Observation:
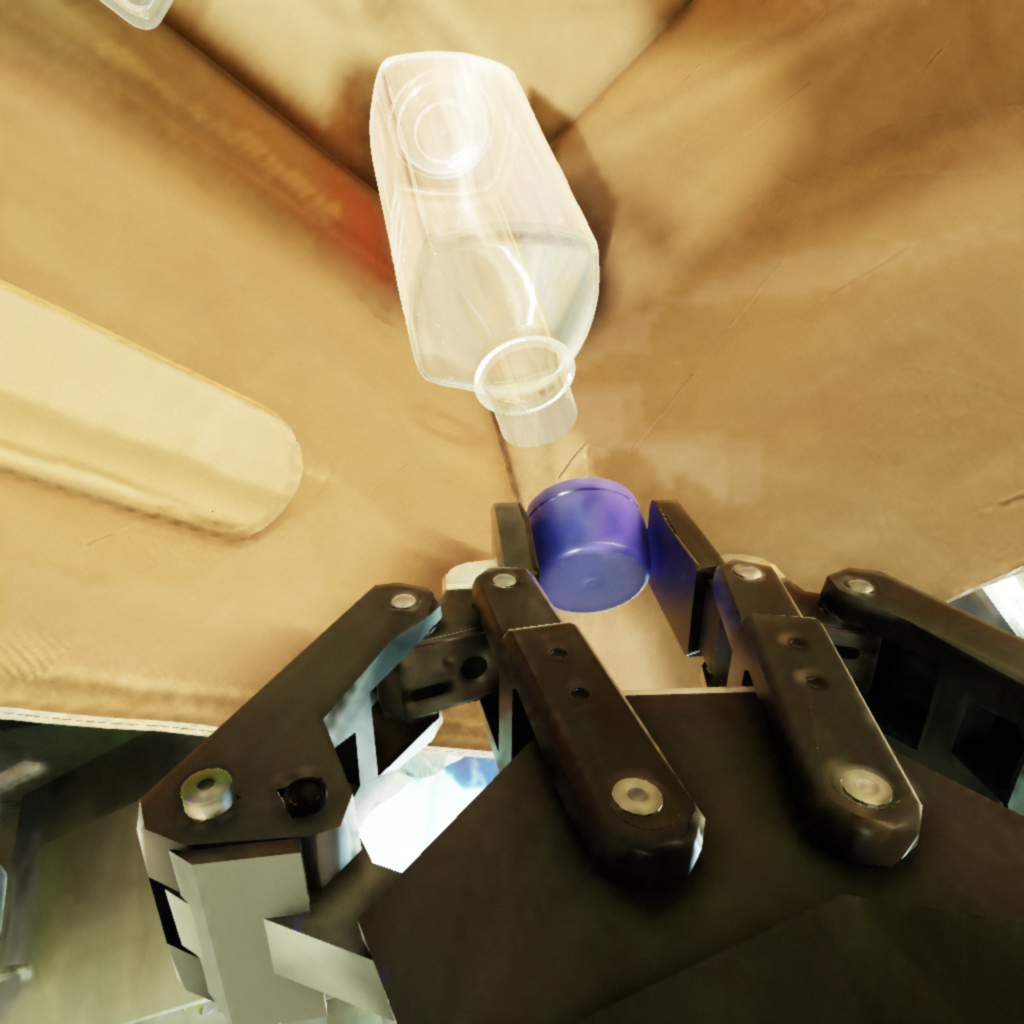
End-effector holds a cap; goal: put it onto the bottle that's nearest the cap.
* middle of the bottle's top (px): (539, 422)
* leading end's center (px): (580, 515)
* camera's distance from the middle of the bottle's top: 20.5 cm
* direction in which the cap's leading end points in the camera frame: [-0.06, -0.75, 0.66]
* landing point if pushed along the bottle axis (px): (545, 412)
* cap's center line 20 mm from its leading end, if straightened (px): (603, 581)
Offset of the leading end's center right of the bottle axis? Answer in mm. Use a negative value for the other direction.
3
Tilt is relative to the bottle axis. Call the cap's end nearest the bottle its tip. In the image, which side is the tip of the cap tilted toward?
Right
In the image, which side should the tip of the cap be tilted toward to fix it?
Left
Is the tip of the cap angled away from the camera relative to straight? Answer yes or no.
yes
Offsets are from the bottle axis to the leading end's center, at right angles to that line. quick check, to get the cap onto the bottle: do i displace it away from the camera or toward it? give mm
away from the camera, 3 mm
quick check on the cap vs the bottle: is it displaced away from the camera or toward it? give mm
toward the camera, 3 mm
